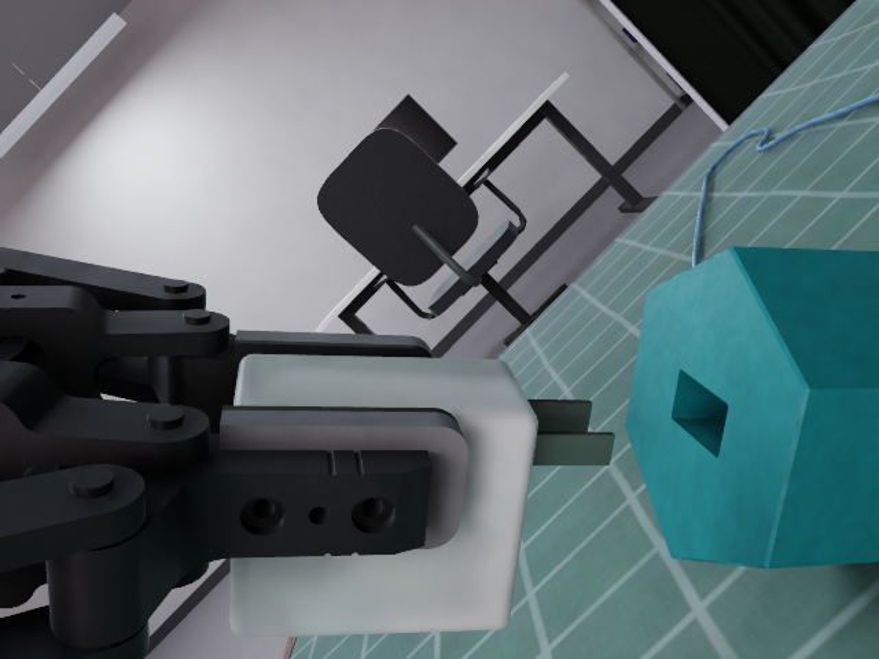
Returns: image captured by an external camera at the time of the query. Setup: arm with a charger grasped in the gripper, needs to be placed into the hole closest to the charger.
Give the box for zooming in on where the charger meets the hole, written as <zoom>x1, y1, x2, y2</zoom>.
<zoom>409, 189, 879, 659</zoom>
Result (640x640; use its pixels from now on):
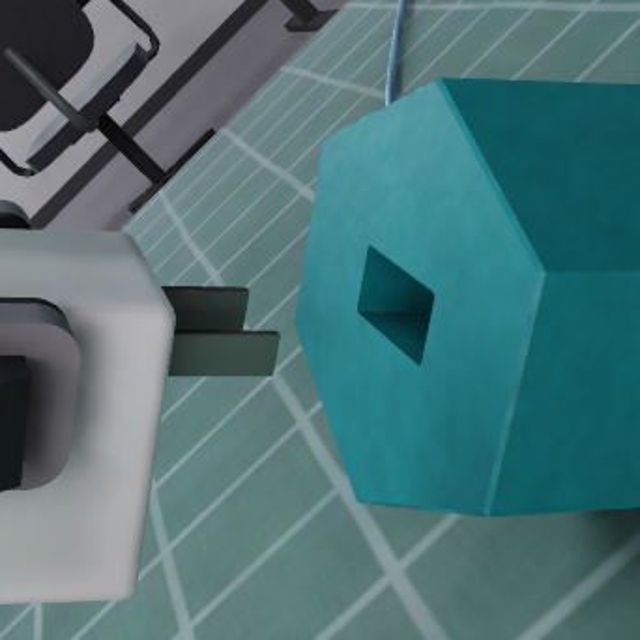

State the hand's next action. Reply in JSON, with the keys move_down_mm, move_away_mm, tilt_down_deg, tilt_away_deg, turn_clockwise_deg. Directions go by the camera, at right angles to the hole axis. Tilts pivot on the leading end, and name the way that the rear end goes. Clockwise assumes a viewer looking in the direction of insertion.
{"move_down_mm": -3.5, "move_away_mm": 6.3, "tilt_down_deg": 2, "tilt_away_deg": -4, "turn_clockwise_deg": -3}

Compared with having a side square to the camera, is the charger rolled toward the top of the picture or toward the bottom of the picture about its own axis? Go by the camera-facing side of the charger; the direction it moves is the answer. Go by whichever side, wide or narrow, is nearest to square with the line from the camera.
Down
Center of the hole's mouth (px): [393, 303]
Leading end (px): [260, 330]
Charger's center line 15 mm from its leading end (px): [153, 329]
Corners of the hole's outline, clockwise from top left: [368, 243], [435, 293], [420, 367], [356, 311]
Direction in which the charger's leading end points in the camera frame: [0.98, 0.03, 0.17]

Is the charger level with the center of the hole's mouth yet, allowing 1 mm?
No
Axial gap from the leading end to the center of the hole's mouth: 23.9 mm
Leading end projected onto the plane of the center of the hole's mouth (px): [418, 327]
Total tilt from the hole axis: 4°
